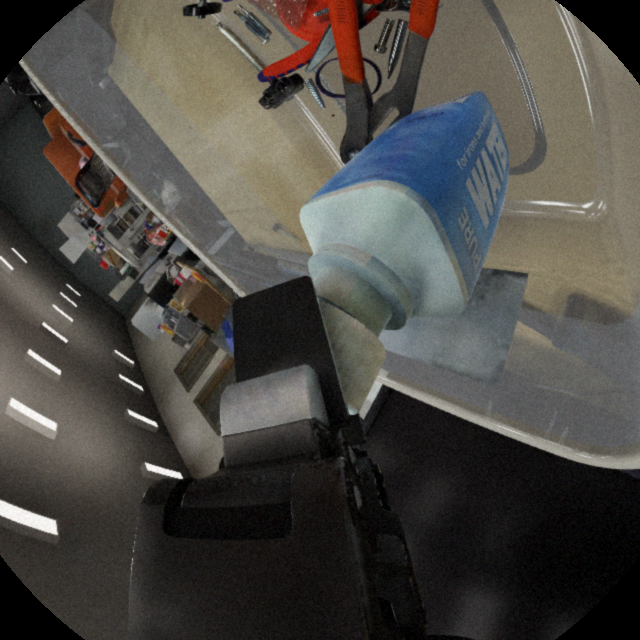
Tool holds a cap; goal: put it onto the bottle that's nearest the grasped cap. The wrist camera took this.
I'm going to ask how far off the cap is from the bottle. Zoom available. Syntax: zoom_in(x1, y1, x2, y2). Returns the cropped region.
zoom_in(240, 220, 420, 400)
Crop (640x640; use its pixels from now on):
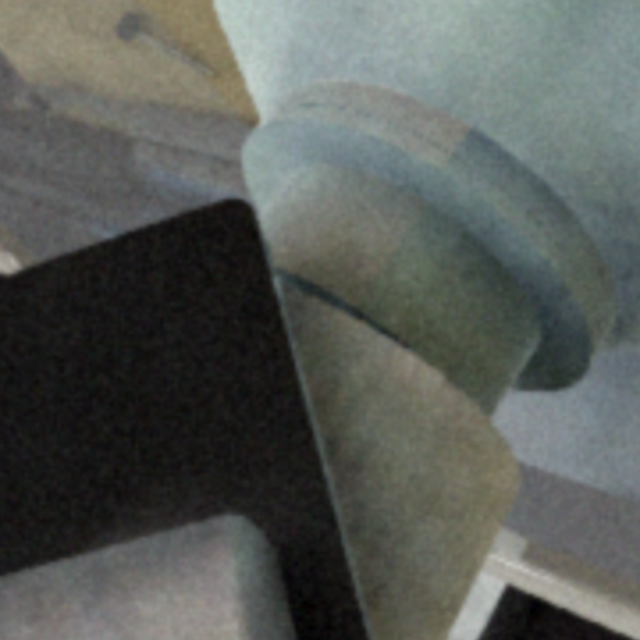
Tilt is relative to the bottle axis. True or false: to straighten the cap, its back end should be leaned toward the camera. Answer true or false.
false
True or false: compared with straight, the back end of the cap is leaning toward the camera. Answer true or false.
true
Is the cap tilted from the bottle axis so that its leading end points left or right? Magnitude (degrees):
6 deg left
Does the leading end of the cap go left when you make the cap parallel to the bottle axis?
no
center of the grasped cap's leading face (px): (314, 393)
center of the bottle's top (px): (342, 361)
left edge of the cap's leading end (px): (120, 284)
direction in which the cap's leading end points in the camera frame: [0.47, -0.82, 0.33]
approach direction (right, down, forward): [0.57, -0.78, 0.25]
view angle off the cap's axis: 72 deg
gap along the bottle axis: 3.5 mm
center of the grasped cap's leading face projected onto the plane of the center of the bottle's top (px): (335, 362)
